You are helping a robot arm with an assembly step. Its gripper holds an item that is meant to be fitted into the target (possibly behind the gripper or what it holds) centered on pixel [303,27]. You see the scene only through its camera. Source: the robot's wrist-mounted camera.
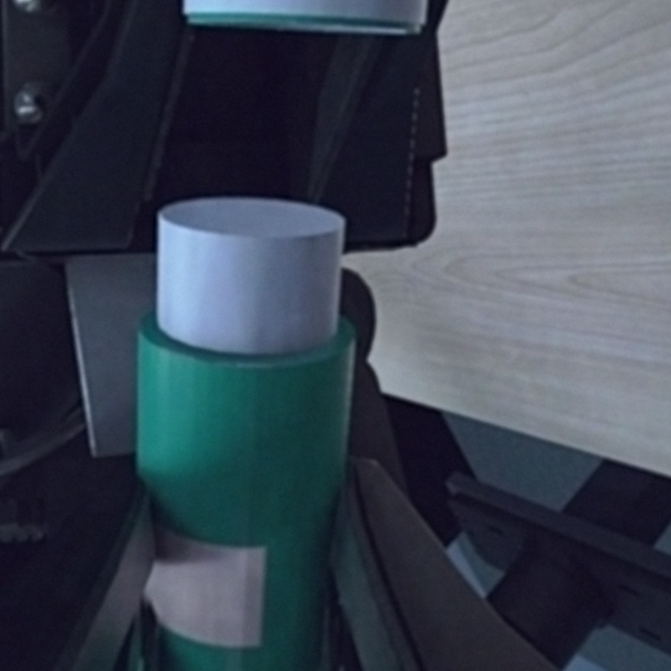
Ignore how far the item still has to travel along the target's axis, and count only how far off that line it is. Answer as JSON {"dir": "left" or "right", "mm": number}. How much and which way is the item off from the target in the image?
{"dir": "left", "mm": 4.4}

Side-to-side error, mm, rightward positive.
-4.4 mm
